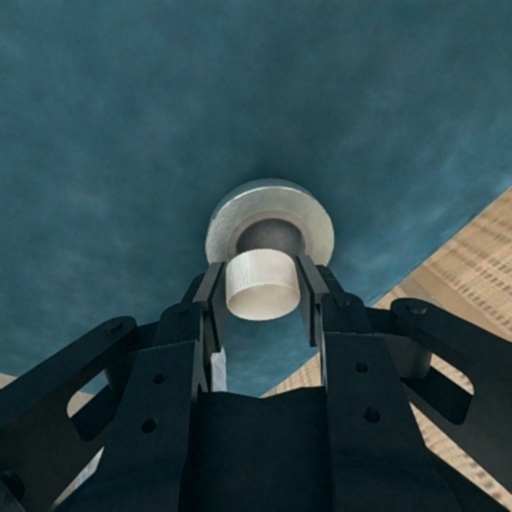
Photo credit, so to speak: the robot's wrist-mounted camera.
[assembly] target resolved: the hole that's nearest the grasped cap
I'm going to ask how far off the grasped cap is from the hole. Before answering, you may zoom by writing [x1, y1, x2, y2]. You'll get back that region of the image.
[180, 140, 370, 330]
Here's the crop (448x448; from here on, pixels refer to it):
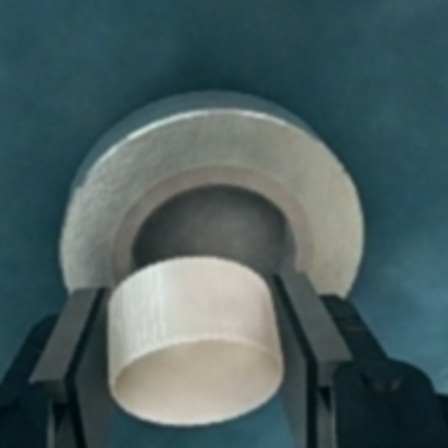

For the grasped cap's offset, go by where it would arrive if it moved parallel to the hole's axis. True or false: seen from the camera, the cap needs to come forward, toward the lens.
True

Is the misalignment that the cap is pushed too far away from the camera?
Yes
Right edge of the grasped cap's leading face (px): [271, 297]
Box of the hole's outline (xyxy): [130, 184, 295, 328]
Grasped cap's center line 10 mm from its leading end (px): [194, 352]
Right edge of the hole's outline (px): [296, 245]
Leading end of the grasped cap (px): [189, 309]
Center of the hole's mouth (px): [213, 261]
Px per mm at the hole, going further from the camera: 3.9
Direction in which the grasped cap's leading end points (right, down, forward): [-0.08, -0.77, 0.64]
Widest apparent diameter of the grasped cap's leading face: 165 px
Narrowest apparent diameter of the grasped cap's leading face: 97 px

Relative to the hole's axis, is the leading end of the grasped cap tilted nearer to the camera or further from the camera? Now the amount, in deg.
Nearer, 18.1 degrees

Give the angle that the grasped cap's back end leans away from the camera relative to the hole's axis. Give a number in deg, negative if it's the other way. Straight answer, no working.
+18.1
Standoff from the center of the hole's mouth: 13.7 mm
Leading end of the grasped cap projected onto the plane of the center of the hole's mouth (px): [183, 273]
